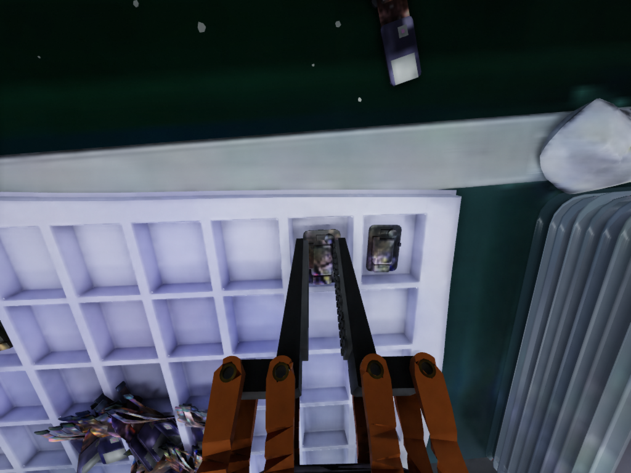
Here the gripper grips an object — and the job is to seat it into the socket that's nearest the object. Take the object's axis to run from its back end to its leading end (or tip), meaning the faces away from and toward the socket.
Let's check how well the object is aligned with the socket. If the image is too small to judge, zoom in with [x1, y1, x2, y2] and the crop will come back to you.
[280, 200, 410, 330]
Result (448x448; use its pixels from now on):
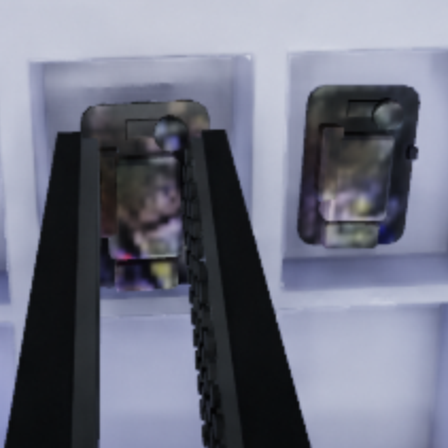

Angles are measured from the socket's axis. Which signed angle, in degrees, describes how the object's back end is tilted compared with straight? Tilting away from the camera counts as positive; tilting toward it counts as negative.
-3.0°

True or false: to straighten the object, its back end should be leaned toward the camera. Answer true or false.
false
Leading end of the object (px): (147,194)
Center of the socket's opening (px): (144,183)

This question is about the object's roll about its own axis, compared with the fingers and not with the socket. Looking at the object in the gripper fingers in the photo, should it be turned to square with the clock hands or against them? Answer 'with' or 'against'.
with

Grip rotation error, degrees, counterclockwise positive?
+1.8°
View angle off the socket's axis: 20.0 degrees
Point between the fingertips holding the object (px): (141,179)
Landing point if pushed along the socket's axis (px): (144,183)
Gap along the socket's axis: 6.8 mm
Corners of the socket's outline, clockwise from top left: (27,60), (255,53), (249,293), (42,302)
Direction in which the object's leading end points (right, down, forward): [-0.04, -0.20, 0.98]
